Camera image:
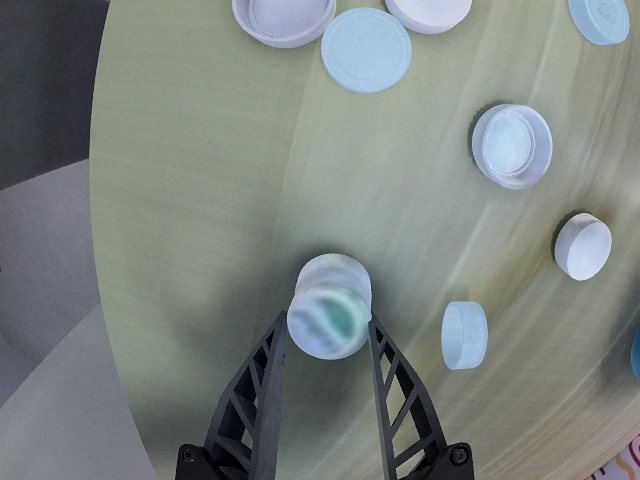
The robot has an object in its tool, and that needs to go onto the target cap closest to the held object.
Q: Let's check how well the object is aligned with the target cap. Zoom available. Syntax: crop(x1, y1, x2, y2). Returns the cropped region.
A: crop(250, 220, 400, 370)
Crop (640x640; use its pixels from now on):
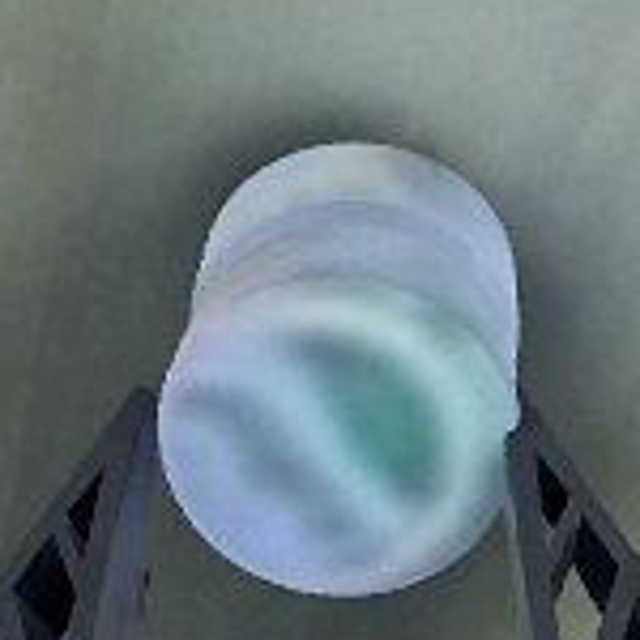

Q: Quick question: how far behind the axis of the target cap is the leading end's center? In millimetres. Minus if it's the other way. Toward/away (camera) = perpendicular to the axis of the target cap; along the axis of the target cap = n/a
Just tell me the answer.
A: -0.3

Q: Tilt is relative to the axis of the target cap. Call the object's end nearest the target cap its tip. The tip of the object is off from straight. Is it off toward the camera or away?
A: away

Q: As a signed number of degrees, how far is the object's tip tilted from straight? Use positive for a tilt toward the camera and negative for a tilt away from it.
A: -12°

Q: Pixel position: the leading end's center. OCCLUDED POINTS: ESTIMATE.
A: (348, 380)

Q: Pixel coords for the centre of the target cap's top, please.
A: (352, 345)

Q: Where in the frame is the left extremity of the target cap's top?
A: (188, 329)

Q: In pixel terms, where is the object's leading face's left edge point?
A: (183, 361)

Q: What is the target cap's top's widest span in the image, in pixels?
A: 326

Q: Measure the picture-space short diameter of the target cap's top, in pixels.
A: 268

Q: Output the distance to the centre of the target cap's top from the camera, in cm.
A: 13.8 cm

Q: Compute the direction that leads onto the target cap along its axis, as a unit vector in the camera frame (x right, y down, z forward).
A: [0.09, -0.40, 0.91]

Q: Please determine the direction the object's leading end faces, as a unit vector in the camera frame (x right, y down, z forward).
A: [0.10, -0.20, 0.97]

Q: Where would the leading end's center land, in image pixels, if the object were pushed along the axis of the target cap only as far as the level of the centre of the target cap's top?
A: (351, 343)

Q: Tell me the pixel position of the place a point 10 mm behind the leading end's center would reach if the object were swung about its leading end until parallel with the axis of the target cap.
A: (341, 444)
